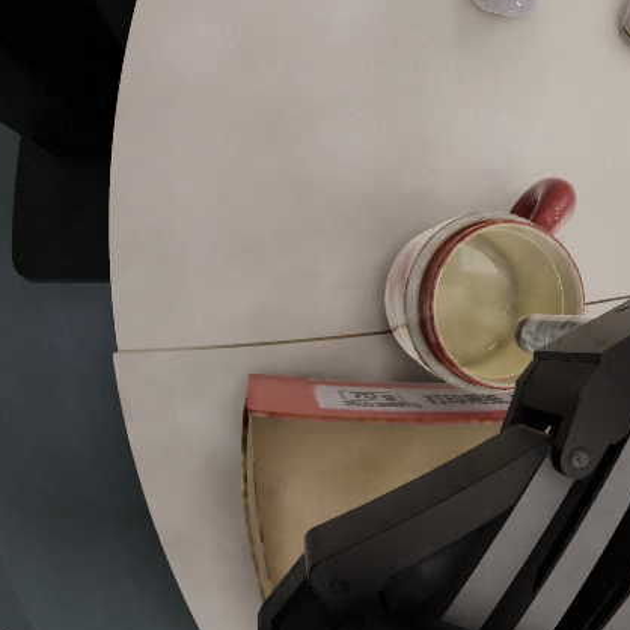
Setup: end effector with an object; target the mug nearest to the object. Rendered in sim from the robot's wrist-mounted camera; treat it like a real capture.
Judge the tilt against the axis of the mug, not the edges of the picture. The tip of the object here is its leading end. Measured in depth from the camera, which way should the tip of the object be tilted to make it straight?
Toward the camera
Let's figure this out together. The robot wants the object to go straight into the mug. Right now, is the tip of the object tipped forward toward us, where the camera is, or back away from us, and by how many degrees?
Back away from us, 3 degrees.
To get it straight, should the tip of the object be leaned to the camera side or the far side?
Lean it 3° to the camera side.
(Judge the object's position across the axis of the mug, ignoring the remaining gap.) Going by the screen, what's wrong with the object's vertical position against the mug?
It's low
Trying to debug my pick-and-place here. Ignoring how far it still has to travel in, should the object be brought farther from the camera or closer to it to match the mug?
Closer
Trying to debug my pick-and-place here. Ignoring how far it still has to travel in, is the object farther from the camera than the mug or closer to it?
Farther
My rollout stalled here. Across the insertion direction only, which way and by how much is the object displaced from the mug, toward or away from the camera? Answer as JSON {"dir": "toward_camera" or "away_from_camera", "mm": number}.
{"dir": "away_from_camera", "mm": 7.2}
